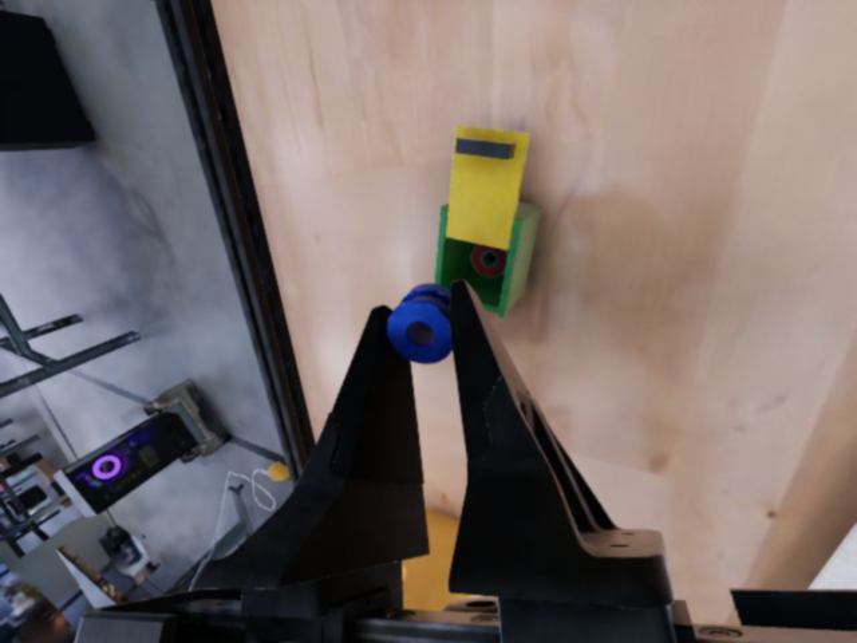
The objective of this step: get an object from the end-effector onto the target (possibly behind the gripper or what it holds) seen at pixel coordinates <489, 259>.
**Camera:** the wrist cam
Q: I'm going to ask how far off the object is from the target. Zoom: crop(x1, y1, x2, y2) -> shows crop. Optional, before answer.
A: crop(350, 180, 560, 390)
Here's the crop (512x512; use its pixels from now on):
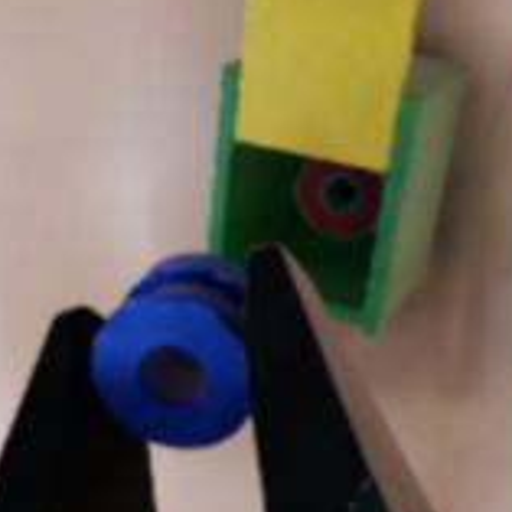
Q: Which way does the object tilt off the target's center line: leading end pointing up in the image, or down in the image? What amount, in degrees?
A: 1° up
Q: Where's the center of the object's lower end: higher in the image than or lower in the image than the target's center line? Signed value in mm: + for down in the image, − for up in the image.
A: -3.7
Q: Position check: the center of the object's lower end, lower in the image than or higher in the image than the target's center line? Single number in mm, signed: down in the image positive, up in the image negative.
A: -3.7
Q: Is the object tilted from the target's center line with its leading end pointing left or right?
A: left
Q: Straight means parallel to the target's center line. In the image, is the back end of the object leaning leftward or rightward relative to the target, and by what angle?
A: Rightward, 11°
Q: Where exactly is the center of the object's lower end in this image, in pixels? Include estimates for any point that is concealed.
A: (203, 324)
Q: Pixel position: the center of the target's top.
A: (340, 194)
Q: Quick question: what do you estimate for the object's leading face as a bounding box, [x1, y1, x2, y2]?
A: [129, 252, 280, 392]
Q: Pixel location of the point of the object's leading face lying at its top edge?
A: (203, 252)
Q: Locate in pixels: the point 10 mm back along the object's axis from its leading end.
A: (181, 361)
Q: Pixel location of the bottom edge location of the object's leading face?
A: (203, 392)
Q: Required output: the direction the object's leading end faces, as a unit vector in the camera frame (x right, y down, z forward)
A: [0.27, -0.45, 0.85]
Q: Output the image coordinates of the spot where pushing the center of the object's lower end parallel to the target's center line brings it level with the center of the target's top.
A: (370, 179)
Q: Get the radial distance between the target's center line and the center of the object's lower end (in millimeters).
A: 6.8
